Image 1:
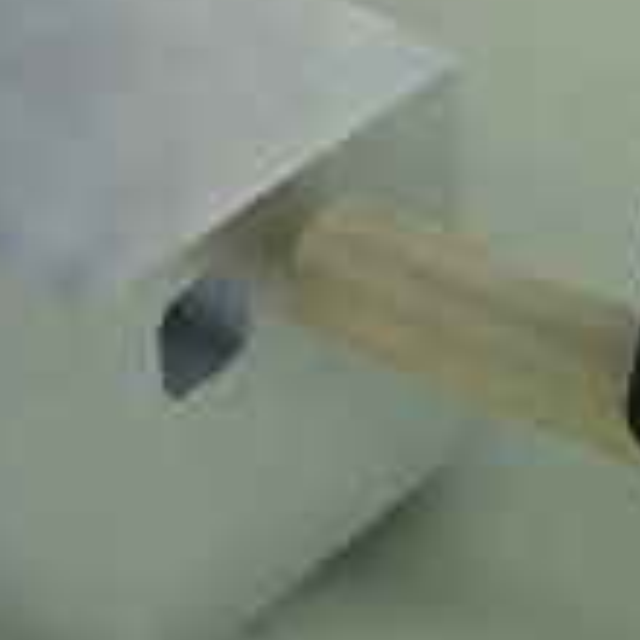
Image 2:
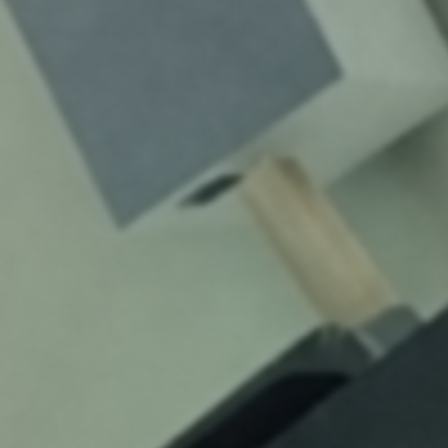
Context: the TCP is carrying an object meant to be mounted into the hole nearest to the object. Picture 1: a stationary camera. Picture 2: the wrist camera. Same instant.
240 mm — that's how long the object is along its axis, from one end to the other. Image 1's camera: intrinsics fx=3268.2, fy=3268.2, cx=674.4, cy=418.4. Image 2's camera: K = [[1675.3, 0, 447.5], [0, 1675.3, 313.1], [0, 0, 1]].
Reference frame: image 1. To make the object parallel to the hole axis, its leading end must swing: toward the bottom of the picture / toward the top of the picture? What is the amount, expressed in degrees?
4° up
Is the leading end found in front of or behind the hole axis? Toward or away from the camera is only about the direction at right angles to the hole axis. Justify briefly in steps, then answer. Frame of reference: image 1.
Image 1: leading end at (319, 256), hole at (204, 330)
Image 2: leading end at (262, 173), hole at (211, 191)
Let g be the gap along the axis, d the offset away from image 1's camera, and s the offset downward in image 1
s ≈ -7.5 mm
In image 1 it looks 4.2 mm out along the axis: 0.83 g + 0.55 d + 0.01 s = 4.2
In image 2 it looks 6.3 mm across the axis (right is positive): 0.95 d - 0.31 s = 6.3
Solving: g = 2.4 mm, d = 4.2 mm
So: behind
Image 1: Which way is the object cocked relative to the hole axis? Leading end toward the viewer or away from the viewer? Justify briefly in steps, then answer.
If it were straight, the object would be seen about 58° from end-on
It's seen about 65° from end-on
Its back end leans 65 - 58 = 7° away from the viewer, so its leading end points toward the viewer
So: toward
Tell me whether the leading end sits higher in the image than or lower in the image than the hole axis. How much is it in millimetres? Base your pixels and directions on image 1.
7.5 mm higher
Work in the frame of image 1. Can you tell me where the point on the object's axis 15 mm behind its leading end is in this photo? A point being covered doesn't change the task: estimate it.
(521, 341)
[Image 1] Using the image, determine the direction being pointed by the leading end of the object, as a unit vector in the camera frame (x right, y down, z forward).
[-0.87, -0.37, 0.32]
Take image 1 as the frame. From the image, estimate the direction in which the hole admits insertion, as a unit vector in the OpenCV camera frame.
[-0.81, -0.40, 0.43]
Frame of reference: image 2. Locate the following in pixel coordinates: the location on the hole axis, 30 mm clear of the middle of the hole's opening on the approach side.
(322, 411)
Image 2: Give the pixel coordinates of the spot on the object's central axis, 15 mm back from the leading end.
(334, 275)
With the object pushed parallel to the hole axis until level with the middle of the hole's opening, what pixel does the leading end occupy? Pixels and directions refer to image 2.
(253, 156)
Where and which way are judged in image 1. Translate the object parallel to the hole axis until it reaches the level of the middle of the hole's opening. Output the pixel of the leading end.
(291, 242)
